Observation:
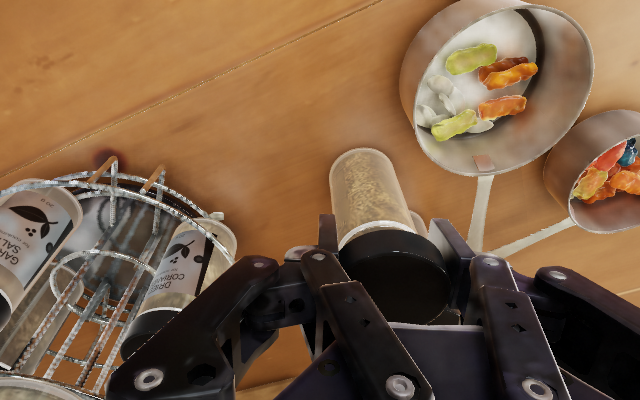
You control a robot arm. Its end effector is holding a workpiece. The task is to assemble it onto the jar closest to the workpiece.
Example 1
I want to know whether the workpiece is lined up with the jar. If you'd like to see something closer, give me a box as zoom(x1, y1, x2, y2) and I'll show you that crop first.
zoom(240, 100, 520, 380)
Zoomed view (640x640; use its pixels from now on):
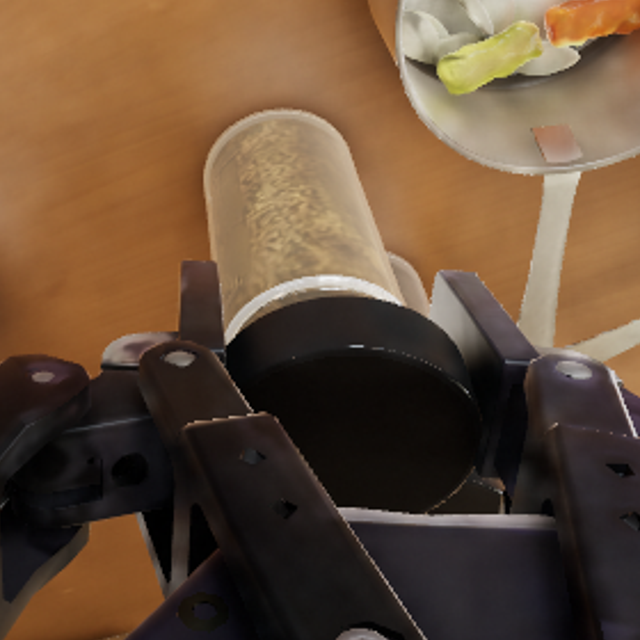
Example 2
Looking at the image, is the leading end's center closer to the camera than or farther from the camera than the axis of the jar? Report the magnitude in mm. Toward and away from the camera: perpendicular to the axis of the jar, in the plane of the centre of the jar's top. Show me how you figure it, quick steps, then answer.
Leading end at (336,394), jar at (318,358)
Gap along the axis ≈ 31.9 mm
Pushed straight on, it lands at (308,279)
Its miss has a component of 79.2 px closer to the camera
Scale that way ≈ 3.49 px/mm
Offset = 79.2 / 3.49 = 22.7 mm
So: 22.7 mm closer
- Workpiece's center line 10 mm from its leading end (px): (342,438)
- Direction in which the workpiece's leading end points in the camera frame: [0.04, -0.56, 0.82]
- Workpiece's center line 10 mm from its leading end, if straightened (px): (346,439)
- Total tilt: 4°
